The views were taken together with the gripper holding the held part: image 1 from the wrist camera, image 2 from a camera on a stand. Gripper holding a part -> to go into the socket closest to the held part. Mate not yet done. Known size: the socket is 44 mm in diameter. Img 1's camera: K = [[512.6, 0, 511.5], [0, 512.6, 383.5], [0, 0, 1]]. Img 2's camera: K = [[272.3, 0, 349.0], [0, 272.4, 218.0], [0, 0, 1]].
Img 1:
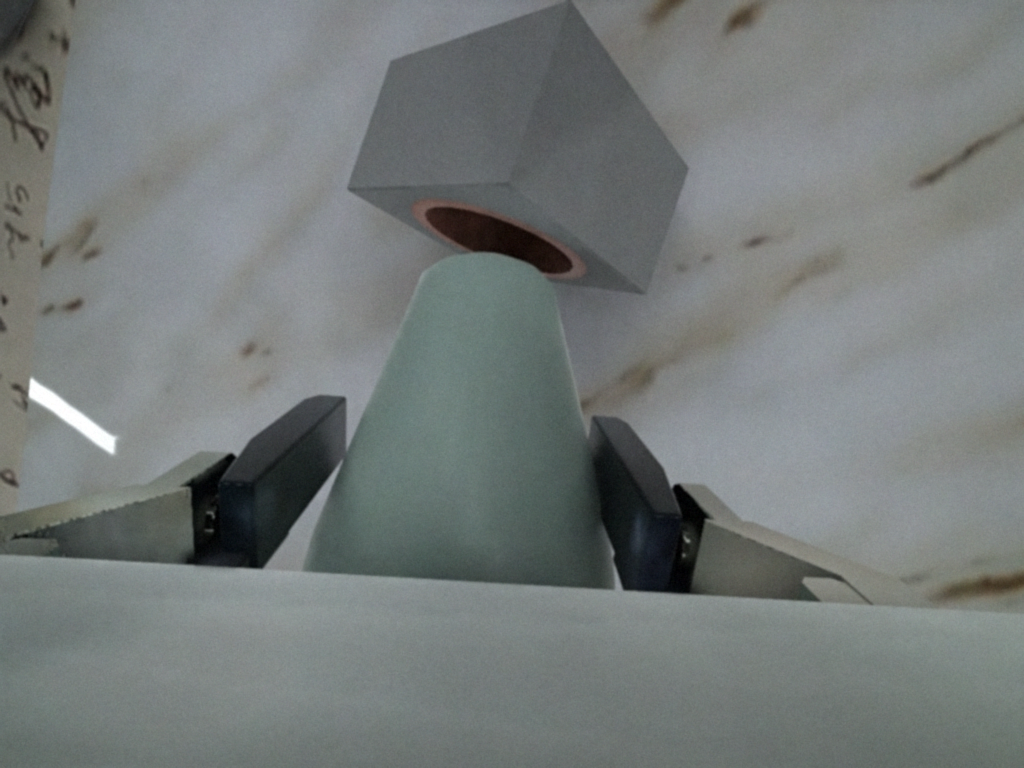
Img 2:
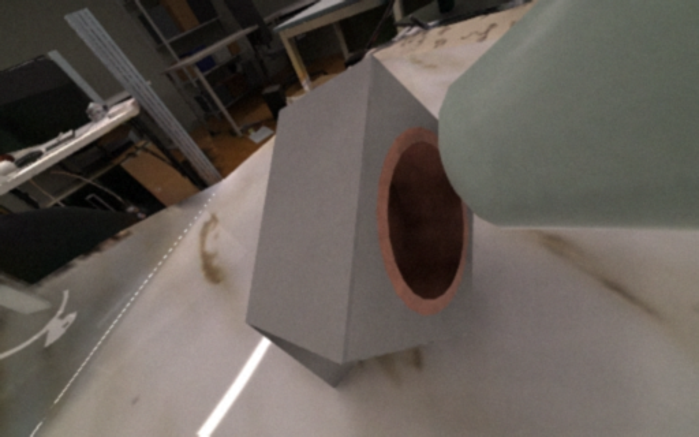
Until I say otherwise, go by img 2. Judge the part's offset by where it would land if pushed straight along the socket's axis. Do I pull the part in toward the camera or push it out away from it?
Push it out away from the camera, 6.2 mm.

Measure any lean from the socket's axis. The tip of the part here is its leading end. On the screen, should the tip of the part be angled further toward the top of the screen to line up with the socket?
Yes

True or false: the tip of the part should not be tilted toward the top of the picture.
False

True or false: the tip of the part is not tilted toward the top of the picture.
True

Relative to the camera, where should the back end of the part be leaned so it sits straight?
Toward the camera

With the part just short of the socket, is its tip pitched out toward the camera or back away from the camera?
Out toward the camera

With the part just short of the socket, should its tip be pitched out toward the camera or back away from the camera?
Back away from the camera

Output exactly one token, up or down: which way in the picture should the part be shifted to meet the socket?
down

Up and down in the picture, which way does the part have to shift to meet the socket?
Down
